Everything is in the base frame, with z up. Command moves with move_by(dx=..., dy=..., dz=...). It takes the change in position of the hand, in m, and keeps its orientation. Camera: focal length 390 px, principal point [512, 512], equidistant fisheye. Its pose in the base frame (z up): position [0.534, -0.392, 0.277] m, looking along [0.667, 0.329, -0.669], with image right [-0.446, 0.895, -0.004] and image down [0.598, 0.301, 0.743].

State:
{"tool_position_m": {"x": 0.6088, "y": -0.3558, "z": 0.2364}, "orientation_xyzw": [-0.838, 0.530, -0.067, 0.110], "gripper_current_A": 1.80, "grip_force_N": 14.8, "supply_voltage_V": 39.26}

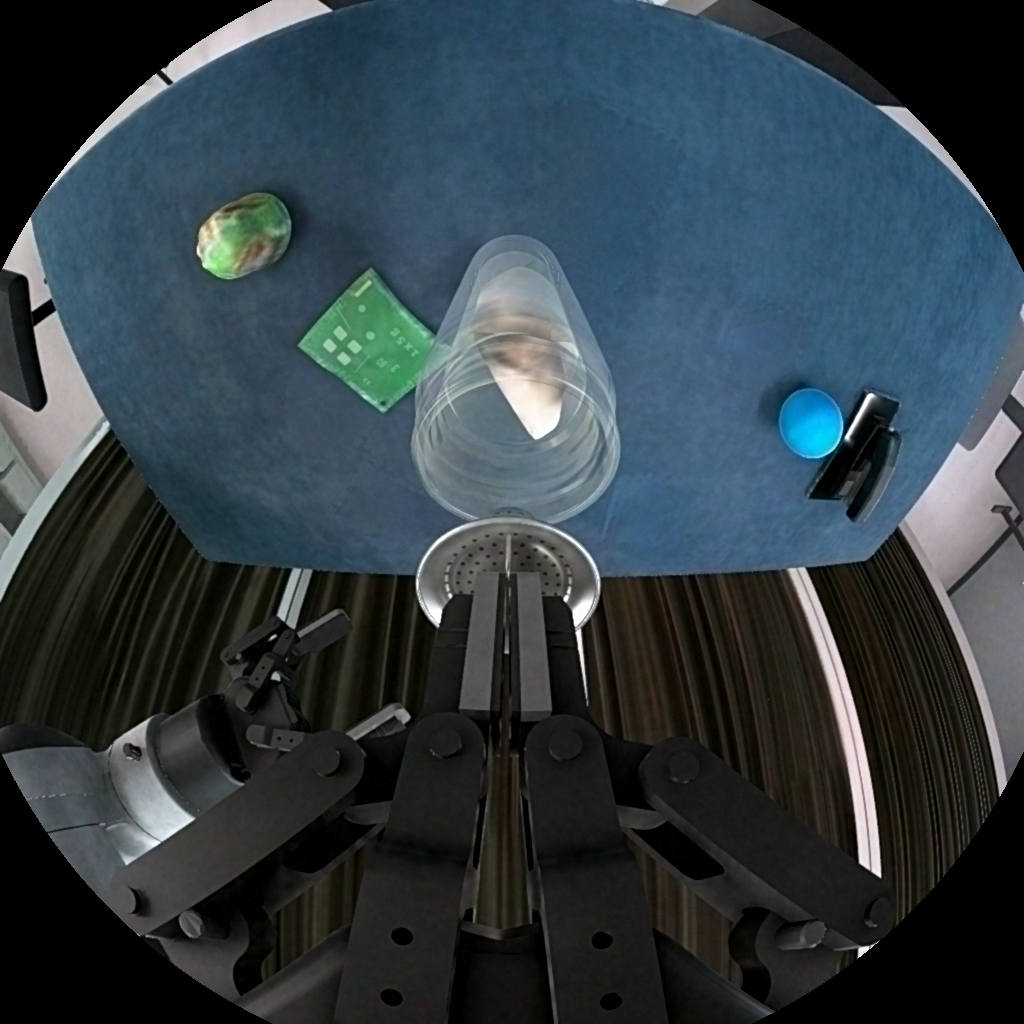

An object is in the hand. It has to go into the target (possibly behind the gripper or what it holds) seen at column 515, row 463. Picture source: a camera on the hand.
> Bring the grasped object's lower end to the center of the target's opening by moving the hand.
move_by(dx=-0.0239, dy=-0.0100, dz=-0.0030)
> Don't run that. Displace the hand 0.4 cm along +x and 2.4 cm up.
move_by(dx=0.0040, dy=0.0000, dz=0.0240)
